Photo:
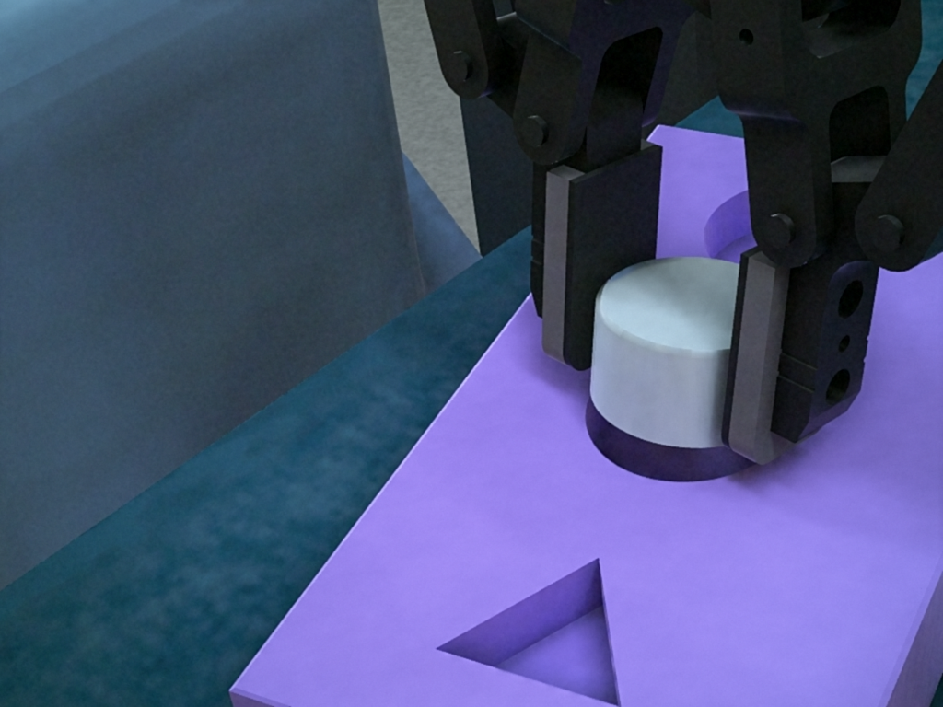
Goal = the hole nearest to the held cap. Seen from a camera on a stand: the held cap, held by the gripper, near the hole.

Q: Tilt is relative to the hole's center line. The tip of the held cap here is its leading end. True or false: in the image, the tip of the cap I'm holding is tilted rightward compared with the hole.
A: False
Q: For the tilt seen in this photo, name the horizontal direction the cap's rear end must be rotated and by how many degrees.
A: Left, 7°
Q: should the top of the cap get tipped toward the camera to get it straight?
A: yes
